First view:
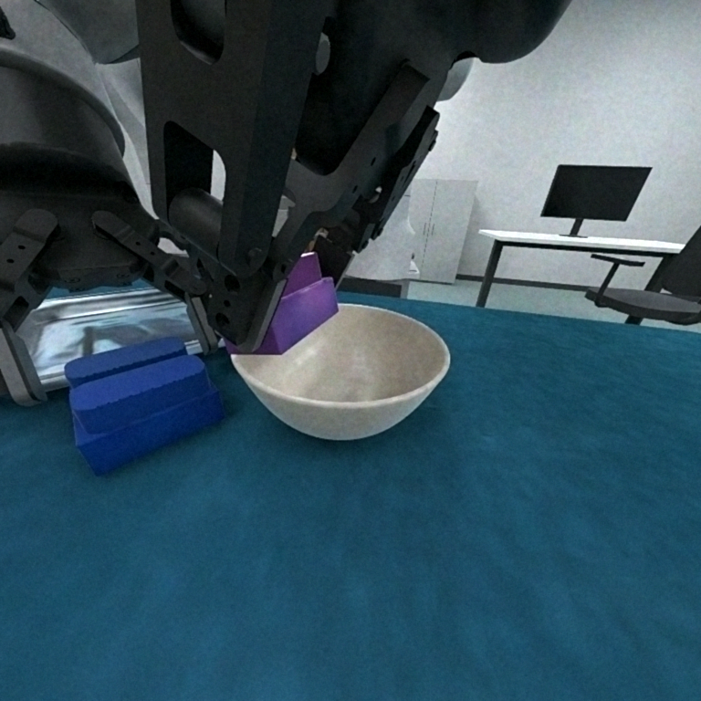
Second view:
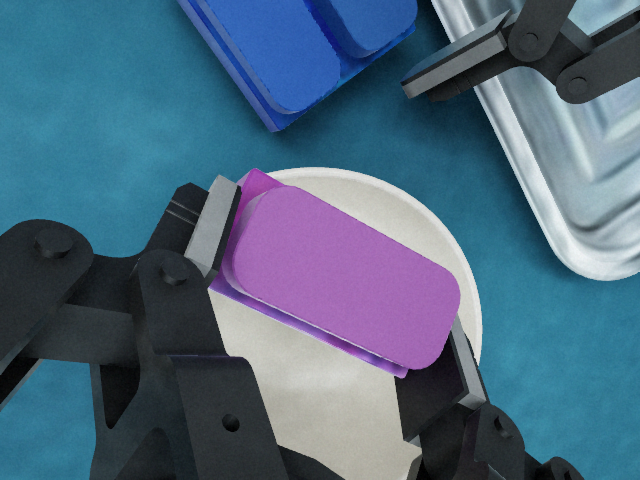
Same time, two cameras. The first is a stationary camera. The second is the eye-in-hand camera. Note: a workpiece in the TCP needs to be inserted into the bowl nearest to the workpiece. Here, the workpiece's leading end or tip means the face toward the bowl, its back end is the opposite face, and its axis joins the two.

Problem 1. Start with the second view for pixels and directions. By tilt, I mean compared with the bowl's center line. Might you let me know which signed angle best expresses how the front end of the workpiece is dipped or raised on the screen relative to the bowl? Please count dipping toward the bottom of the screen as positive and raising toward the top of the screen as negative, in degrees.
+12°
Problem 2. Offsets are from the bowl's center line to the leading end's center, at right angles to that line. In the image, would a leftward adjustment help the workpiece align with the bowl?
No
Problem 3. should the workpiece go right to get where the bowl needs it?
yes
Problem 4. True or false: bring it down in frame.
True
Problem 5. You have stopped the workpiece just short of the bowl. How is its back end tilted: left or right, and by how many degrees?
Right, 7°
